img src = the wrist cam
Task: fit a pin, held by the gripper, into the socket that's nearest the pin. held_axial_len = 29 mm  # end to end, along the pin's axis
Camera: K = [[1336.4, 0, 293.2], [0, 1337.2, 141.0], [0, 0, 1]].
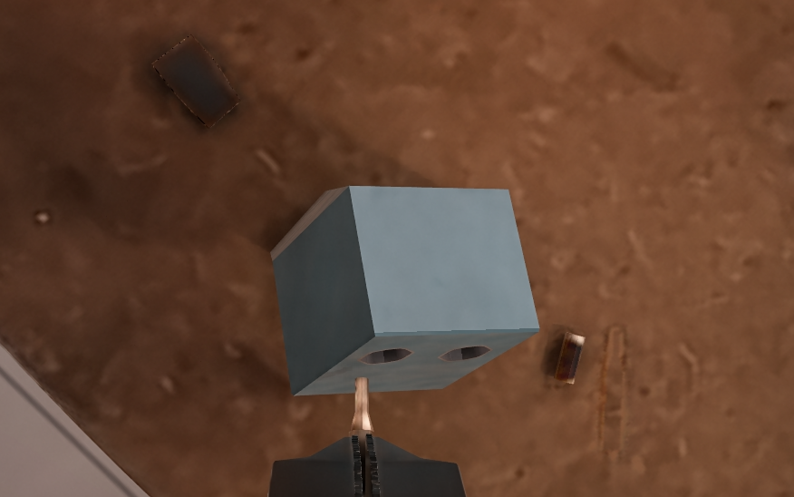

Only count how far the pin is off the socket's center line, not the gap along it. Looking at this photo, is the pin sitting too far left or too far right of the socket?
It's sitting too far left.

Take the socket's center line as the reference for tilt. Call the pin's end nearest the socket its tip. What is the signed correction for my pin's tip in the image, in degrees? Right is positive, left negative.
-9°

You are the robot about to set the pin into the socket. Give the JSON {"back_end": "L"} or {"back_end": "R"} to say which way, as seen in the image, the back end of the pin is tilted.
{"back_end": "L"}

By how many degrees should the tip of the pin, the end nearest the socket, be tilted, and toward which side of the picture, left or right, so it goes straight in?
9° to the left

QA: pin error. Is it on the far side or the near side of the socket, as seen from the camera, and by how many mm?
Far side, 2.5 mm

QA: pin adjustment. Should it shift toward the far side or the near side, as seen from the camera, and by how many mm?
Near side, 2.5 mm

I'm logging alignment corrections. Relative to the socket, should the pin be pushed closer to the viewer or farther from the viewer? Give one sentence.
It should be pushed closer to the viewer.
